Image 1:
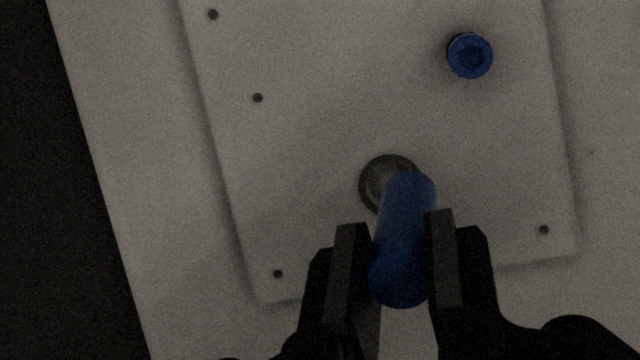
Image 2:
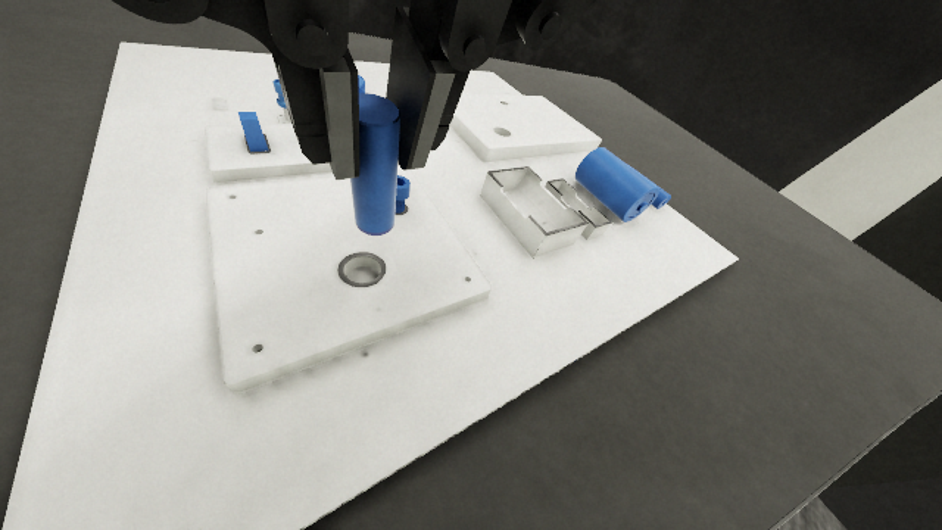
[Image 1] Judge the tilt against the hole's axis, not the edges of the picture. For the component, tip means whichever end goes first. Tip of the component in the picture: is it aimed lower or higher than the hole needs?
higher
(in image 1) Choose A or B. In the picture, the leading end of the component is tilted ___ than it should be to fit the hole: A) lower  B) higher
B
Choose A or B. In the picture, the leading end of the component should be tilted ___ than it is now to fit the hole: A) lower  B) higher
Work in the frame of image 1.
A
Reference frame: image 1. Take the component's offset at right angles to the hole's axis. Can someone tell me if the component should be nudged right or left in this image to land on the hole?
It should be nudged left.
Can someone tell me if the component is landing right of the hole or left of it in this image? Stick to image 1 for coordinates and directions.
It's landing right of it.
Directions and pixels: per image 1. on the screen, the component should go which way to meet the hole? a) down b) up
a
